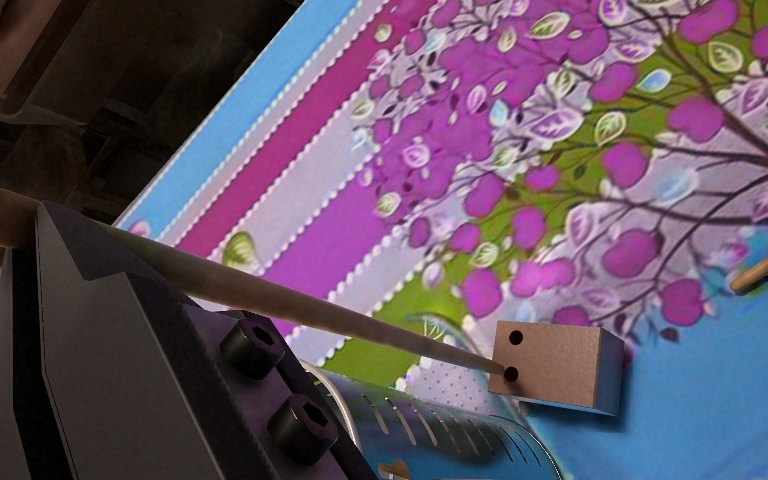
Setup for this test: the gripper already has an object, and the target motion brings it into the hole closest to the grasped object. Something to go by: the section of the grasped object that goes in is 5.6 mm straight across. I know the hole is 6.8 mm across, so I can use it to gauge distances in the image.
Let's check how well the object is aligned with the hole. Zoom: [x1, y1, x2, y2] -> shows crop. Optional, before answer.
[450, 320, 550, 420]
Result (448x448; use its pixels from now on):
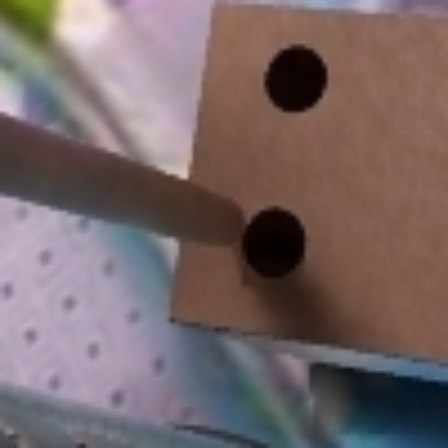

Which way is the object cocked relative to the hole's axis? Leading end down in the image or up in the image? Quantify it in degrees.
1° up

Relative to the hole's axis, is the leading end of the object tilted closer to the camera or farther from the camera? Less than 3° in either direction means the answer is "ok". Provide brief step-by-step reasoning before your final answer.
If it were straight, the object would be seen about 29° from end-on
It's seen about 17° from end-on
Its tail end leans 29 - 17 = 12° closer to the camera, so its leading end points farther from the camera
Answer: farther

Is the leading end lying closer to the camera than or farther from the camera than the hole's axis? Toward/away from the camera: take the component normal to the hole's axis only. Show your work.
Leading end at [228, 224], hole at [274, 242]
Gap along the axis ≈ 3.6 mm
Pushed straight in, it lands at [245, 230]
Its miss has a component of 31.3 px farther from the camera
Scale that way ≈ 9.37 px/mm
Offset = 31.3 / 9.37 = 3.3 mm
Answer: farther

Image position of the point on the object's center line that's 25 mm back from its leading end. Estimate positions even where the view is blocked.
[145, 199]

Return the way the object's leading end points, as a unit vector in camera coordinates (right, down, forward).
[0.46, 0.27, 0.85]

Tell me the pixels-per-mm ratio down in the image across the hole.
10.4

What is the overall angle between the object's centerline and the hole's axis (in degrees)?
11
